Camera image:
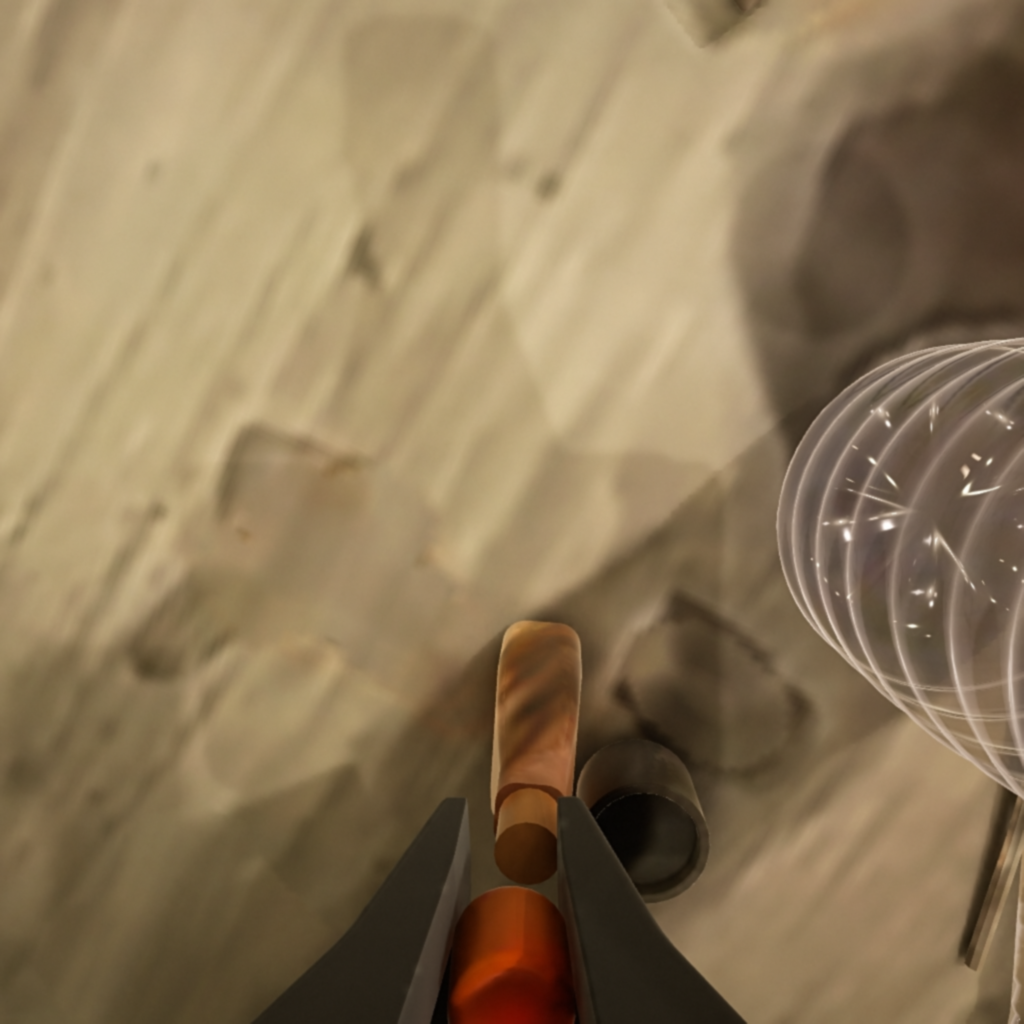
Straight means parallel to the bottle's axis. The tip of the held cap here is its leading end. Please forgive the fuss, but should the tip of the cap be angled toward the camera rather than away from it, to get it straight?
Yes
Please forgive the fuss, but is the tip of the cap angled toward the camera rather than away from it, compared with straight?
No
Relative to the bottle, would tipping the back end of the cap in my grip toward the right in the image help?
No
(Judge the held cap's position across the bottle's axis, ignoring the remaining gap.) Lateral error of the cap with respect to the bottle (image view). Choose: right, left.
Left
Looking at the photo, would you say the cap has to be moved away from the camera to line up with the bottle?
Yes
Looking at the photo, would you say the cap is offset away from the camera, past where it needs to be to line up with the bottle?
No
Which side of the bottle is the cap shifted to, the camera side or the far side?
The camera side, 4.1 mm.
